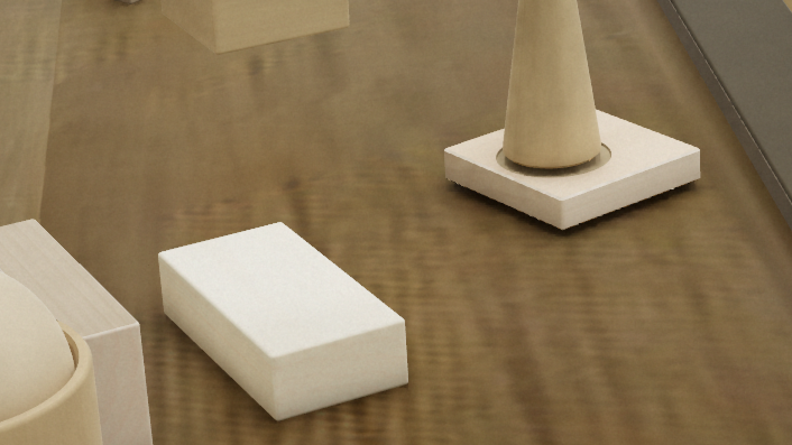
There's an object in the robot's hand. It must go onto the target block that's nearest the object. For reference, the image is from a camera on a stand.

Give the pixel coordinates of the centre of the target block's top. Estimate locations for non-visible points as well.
[276, 284]

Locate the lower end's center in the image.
[254, 21]

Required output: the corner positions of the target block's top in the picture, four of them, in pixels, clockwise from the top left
[155, 251], [281, 220], [406, 318], [270, 356]

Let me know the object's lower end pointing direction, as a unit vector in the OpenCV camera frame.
[0.04, 0.91, 0.42]

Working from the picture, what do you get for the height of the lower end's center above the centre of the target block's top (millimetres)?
62.2 mm

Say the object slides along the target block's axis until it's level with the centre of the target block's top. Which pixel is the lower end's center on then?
[278, 309]

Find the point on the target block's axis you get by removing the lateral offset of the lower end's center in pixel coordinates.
[253, 1]

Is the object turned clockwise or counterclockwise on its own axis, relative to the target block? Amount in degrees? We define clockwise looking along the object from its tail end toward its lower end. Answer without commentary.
0 deg

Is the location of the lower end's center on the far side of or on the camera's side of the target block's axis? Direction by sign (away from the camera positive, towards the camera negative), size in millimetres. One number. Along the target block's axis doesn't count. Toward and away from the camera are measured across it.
-12.7

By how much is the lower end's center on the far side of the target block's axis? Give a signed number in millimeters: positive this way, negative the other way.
-12.7

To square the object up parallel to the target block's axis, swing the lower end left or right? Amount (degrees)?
Right, 1 deg

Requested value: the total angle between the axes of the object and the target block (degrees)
1 deg
